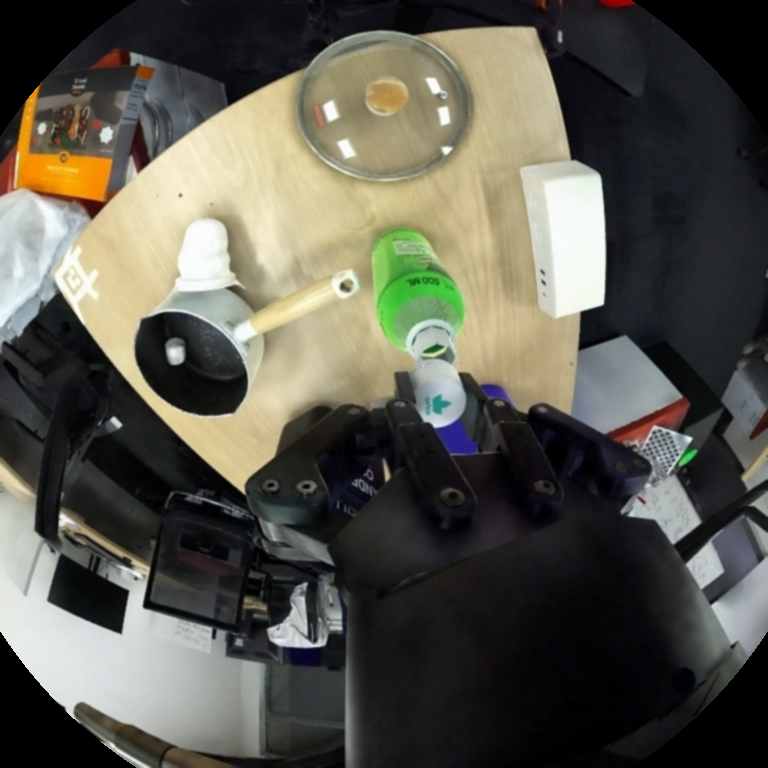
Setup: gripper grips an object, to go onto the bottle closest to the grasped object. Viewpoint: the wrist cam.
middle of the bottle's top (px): (437, 359)
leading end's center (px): (431, 383)
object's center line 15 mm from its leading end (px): (436, 398)
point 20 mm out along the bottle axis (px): (443, 381)
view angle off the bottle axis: 38°
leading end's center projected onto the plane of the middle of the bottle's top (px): (426, 363)
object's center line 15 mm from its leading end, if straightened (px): (436, 402)

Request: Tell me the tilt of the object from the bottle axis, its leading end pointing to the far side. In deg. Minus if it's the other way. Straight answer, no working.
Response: 9

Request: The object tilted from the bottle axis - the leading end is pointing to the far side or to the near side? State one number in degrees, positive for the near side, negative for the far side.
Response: -9

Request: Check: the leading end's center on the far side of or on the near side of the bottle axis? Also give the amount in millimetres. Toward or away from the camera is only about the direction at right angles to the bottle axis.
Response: 0.7 mm to the far side

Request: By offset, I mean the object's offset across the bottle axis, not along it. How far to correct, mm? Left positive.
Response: -6.4 mm

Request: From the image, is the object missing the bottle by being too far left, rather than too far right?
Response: Yes
